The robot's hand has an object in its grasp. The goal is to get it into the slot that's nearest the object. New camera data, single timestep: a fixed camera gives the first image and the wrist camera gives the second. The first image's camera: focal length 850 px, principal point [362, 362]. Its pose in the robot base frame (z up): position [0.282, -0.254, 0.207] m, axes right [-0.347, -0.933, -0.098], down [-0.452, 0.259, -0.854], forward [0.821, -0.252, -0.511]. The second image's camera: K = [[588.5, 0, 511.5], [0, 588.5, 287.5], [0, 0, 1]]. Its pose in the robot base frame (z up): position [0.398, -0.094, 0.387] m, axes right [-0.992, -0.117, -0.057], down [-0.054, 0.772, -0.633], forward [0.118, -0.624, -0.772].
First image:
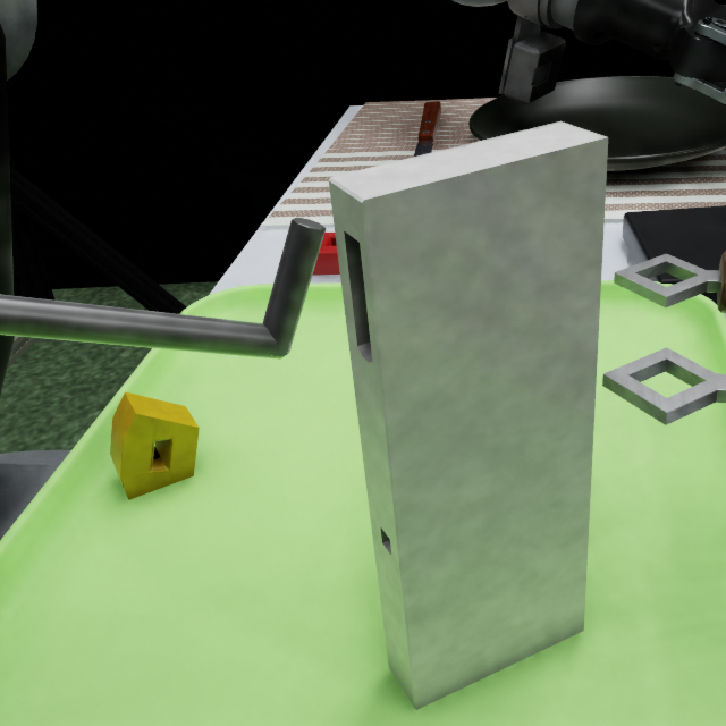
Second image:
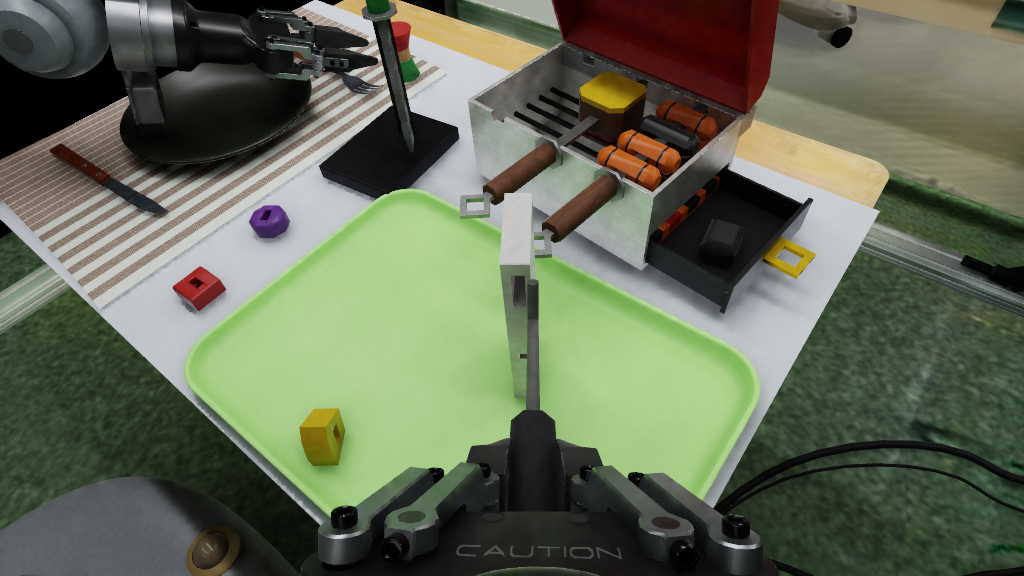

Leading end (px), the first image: [303, 293]
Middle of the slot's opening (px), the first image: [358, 300]
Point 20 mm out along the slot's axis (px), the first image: [268, 327]
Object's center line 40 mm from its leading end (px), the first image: [88, 264]
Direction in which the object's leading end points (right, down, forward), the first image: [0.85, 0.08, 0.52]
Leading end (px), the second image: [533, 301]
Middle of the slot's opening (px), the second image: [518, 292]
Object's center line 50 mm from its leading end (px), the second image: [532, 351]
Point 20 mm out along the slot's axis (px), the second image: [517, 320]
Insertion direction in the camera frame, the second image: [0.04, -0.77, 0.63]
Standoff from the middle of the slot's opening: 14 mm
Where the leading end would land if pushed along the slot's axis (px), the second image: [533, 281]
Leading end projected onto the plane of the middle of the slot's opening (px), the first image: [372, 273]
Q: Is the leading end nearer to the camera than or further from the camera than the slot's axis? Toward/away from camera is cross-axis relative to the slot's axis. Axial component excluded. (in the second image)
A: Nearer
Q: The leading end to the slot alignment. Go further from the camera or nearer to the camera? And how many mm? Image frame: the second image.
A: Further, 10 mm
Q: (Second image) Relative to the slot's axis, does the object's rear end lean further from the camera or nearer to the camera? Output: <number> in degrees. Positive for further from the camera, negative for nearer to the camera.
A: -25
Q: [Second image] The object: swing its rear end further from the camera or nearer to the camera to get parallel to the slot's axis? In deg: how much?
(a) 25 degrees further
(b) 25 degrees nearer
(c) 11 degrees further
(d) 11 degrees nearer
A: a
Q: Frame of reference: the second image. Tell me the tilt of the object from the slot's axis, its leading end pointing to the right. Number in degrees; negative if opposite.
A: 0
